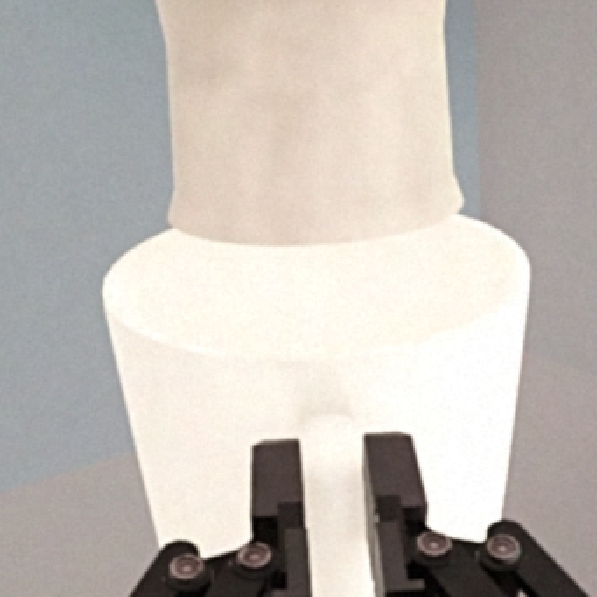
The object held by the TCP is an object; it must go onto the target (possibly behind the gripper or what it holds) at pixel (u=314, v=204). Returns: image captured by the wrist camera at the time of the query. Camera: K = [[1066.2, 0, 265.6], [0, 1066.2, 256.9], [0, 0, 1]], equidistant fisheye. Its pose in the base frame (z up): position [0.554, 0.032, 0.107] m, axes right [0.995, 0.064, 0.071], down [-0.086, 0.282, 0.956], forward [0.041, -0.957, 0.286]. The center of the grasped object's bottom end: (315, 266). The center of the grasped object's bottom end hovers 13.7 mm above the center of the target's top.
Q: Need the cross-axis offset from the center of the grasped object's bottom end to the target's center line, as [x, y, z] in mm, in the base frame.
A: [0.7, 0.6, 0.0]

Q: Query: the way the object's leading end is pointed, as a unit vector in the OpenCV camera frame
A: [-0.07, -0.93, -0.35]

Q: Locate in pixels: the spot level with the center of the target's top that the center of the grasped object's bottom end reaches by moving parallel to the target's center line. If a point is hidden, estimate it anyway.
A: (311, 204)

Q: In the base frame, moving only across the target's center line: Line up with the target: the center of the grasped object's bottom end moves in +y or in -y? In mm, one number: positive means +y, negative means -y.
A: +0.6

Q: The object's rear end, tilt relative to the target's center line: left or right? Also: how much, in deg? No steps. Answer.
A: 0°

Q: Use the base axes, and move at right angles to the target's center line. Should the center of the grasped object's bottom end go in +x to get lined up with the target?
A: Yes

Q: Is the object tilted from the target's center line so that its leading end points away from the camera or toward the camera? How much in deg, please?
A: Toward, 4°

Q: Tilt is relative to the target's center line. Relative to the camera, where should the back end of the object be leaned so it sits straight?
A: Toward the camera

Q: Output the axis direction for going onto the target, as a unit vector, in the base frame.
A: [0.00, 0.00, -1.00]

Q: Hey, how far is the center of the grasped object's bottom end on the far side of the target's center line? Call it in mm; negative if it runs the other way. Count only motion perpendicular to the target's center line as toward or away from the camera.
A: +0.5

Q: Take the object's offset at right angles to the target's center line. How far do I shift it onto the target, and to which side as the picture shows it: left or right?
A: 0.7 mm to the right

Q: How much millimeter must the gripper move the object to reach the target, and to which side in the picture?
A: 0.7 mm to the right

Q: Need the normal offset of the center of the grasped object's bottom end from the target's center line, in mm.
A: 0.9 mm
